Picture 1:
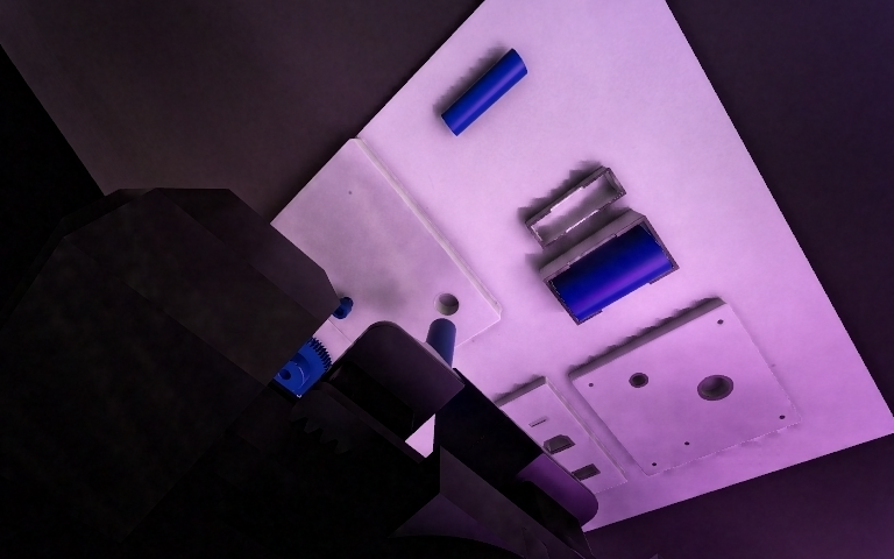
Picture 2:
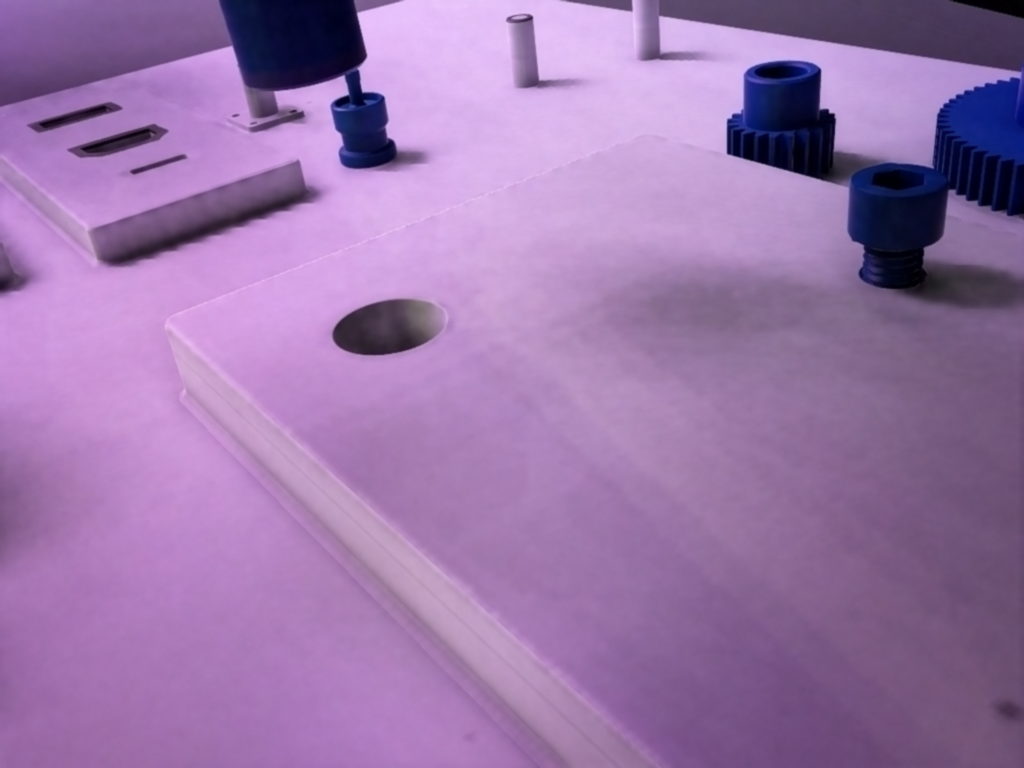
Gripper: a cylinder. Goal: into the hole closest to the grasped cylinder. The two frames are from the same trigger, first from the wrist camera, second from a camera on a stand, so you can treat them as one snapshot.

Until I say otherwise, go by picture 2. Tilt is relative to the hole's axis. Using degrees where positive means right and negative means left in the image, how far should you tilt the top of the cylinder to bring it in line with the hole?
3°
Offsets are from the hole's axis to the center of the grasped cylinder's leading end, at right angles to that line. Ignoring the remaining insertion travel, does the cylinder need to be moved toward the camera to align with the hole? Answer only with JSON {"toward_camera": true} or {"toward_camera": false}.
{"toward_camera": false}
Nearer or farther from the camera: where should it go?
farther
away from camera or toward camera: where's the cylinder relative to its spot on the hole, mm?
toward camera, 1 mm
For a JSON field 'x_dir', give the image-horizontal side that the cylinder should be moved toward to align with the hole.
right
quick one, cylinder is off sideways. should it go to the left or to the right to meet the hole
to the right
